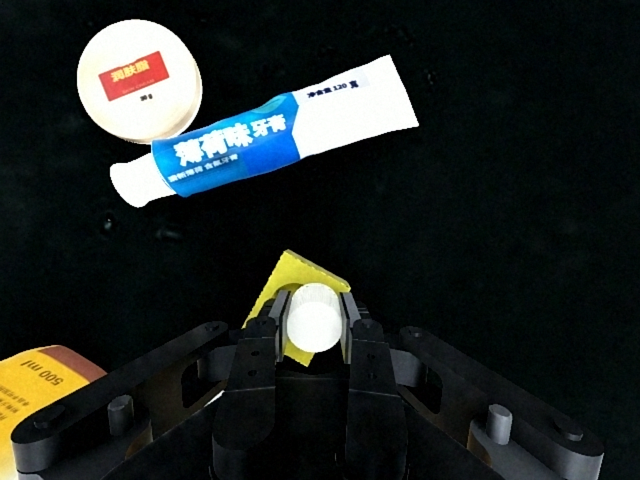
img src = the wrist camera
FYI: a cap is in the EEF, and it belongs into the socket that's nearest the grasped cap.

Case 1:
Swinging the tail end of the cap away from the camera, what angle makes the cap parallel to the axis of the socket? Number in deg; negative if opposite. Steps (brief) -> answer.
Leading end at [315, 305]
20 mm back along its center line: [314, 323]
If it were straight, that would be at [314, 315]
The difference has a component of 7.9 px farther from the camera
At about 1.89 px/mm, that's 7.9 / 1.89 = 4.2 mm
Its tail end leans asin(4.2 / 20) = 12° that way, so its leading end points closer to the camera
=> -12
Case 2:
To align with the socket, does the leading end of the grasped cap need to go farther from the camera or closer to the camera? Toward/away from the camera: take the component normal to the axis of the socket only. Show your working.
Leading end at [315, 305], socket at [294, 307]
Gap along the axis ≈ 5.5 mm
Pushed straight in, it lands at [315, 303]
Its miss has a component of 9.1 px closer to the camera
Scale that way ≈ 1.6 px/mm
Offset = 9.1 / 1.6 = 5.7 mm
=> farther
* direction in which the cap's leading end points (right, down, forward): [-0.01, -0.23, 0.97]
